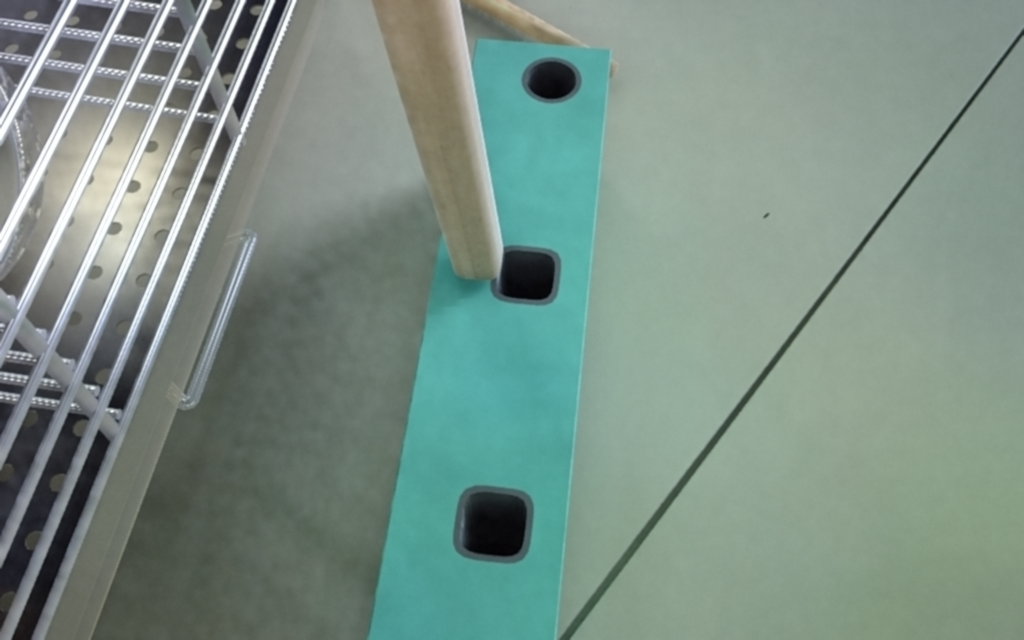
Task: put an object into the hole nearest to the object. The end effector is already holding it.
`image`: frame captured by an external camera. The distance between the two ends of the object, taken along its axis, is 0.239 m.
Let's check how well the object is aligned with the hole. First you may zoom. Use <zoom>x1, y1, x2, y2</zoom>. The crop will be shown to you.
<zoom>370, 80, 640, 350</zoom>
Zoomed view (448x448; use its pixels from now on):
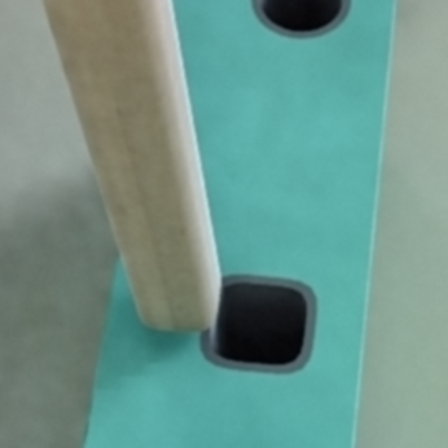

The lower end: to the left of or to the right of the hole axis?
left

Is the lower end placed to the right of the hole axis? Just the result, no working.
no

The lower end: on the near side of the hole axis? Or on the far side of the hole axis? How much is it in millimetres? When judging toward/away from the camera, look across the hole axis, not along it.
2.5 mm to the far side

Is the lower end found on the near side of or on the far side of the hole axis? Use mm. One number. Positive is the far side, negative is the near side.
2.5

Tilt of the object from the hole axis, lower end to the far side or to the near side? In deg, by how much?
9° to the far side

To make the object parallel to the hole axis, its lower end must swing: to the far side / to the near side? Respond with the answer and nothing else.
near side
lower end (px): (180, 297)
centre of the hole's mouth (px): (259, 323)
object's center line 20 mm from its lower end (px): (162, 218)
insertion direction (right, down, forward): [0.01, 0.47, 0.88]
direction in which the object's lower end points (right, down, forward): [0.05, 0.32, 0.95]
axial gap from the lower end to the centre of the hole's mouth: 2.0 mm
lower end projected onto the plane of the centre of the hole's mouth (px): (180, 306)
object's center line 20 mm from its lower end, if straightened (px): (171, 189)
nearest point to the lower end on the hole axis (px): (259, 314)
